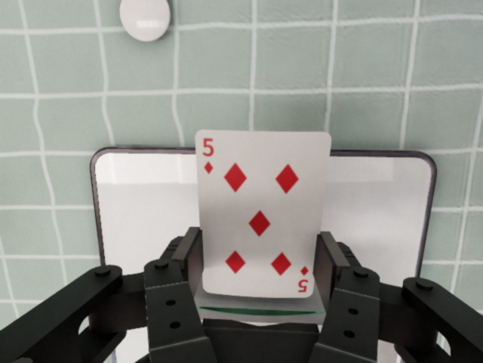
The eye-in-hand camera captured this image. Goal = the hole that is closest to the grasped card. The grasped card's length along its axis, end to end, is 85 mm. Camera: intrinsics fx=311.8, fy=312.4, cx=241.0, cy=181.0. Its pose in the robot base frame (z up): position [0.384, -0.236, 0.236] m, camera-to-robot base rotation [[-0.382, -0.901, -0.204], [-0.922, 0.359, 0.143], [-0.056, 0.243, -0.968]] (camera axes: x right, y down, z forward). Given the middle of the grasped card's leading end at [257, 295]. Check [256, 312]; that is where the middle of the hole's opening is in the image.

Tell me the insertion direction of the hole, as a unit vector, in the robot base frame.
[-0.92, 0.39, 0.00]
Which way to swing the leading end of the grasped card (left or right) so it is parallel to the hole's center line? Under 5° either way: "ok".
ok
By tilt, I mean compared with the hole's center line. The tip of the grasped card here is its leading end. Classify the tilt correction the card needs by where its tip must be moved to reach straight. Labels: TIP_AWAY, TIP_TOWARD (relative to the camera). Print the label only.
TIP_TOWARD
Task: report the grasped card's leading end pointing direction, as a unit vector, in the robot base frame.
[-0.91, 0.39, -0.15]
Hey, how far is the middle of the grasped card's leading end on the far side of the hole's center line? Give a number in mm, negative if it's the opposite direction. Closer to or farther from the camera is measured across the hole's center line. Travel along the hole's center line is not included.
6.4
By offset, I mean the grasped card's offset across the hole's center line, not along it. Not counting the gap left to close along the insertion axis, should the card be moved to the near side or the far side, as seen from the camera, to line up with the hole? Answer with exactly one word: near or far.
near
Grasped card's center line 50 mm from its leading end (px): [260, 208]
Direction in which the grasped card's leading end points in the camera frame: [-0.01, 0.92, 0.39]
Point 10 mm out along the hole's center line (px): [257, 294]
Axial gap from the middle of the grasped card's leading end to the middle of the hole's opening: 4.9 mm
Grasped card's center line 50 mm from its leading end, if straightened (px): [259, 201]
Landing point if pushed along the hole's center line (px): [257, 304]
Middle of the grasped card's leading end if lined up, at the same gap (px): [257, 303]
